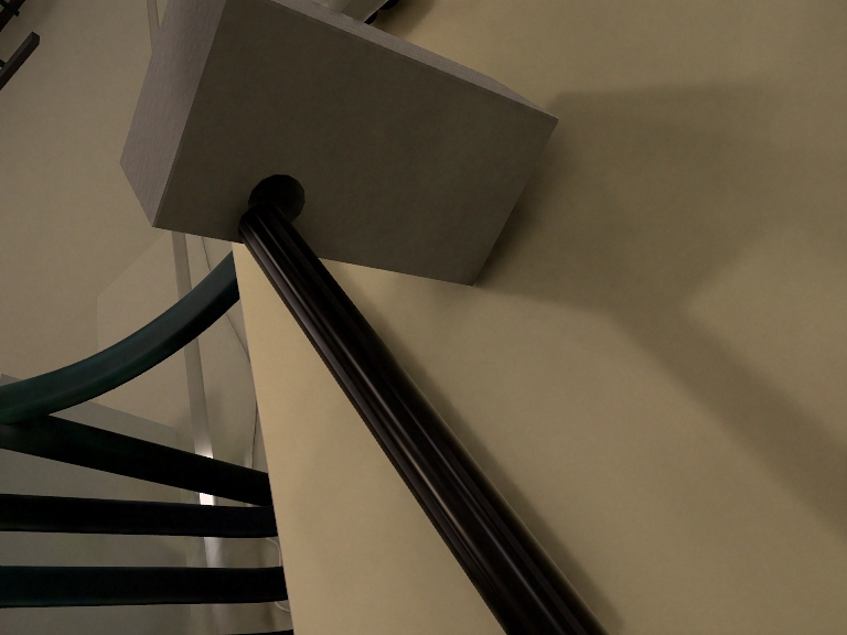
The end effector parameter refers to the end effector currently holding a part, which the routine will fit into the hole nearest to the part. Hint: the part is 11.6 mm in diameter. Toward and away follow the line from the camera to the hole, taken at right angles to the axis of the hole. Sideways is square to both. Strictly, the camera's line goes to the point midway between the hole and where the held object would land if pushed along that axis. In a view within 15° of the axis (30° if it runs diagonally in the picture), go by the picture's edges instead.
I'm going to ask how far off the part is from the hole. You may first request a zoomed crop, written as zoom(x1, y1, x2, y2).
zoom(140, 120, 350, 330)
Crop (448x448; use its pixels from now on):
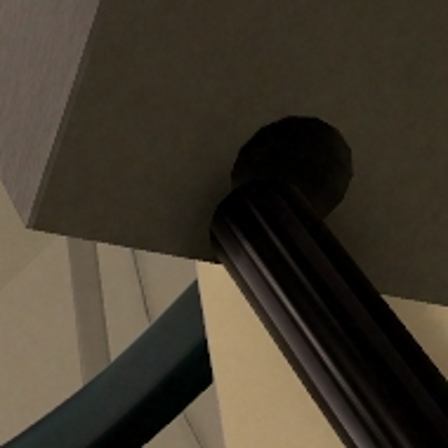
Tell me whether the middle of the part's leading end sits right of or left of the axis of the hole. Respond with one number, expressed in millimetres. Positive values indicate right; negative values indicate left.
-6.1
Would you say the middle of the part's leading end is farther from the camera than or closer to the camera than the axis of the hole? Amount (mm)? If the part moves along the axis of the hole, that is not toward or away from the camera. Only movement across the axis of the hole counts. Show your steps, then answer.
Leading end at x=260, y=225, hole at x=292, y=174
Gap along the axis ≈ 0.9 mm
Pushed straight in, it lands at x=257, y=221
Its miss has a component of 17.0 px farther from the camera
Scale that way ≈ 7.89 px/mm
Offset = 17.0 / 7.89 = 2.2 mm
So: farther, 2.2 mm
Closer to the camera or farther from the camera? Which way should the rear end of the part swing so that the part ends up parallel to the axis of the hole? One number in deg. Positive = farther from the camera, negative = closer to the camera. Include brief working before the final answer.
If it were straight, the part would be seen about 34° from end-on
It's seen about 37° from end-on
Its rear end leans 37 - 34 = 3° farther from the camera, so its leading end points closer to the camera
So: -3
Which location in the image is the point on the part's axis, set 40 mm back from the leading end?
x=414, y=439
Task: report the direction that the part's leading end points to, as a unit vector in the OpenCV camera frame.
[-0.50, -0.57, 0.65]
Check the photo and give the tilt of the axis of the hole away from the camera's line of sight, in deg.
33°
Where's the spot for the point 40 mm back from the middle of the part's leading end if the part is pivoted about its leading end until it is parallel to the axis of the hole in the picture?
x=406, y=427
